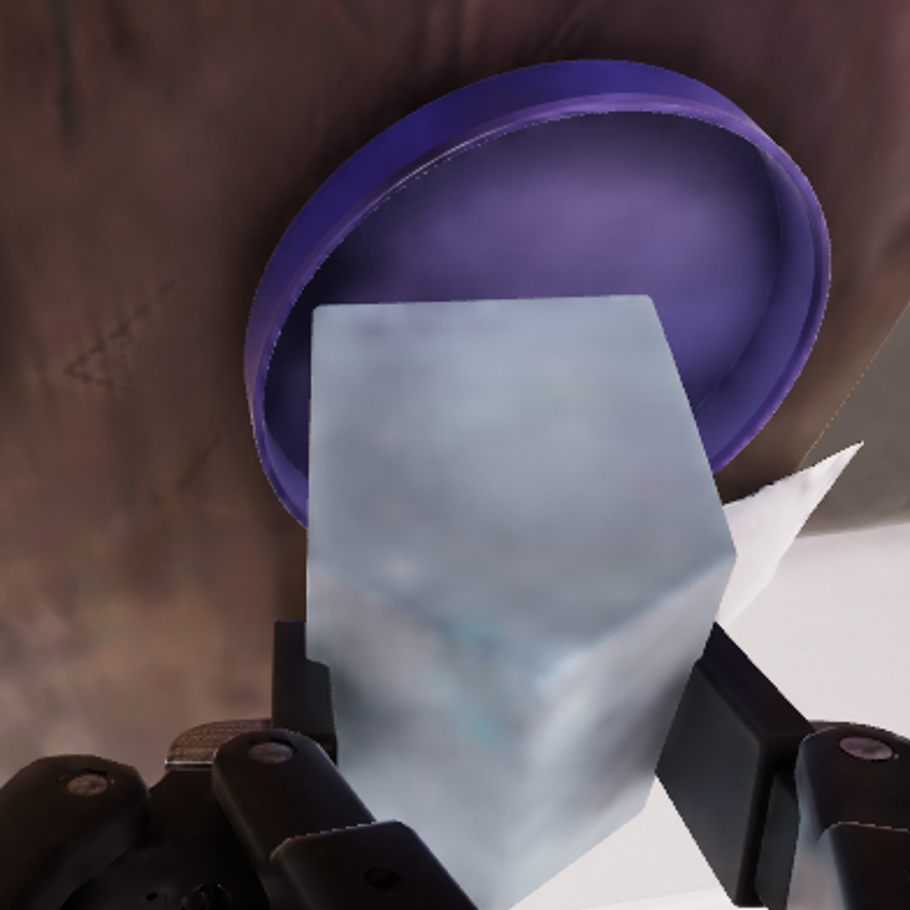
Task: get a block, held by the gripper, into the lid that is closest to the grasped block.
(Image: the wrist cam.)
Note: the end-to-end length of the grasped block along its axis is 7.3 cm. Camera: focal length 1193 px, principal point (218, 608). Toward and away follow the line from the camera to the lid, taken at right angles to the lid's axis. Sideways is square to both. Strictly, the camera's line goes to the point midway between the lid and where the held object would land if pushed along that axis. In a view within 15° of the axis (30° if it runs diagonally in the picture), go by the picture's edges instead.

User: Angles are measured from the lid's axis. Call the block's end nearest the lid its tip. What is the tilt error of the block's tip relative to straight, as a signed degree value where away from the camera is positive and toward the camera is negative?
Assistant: +7°
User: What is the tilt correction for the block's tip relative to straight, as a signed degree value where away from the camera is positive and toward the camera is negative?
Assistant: -7°
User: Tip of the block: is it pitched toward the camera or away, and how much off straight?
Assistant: Away, 7°
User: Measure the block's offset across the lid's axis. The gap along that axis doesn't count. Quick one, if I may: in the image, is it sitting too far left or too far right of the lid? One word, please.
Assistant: left
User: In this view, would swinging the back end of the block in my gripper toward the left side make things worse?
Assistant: Yes
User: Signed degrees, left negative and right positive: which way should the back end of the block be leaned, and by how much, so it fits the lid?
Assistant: +8°
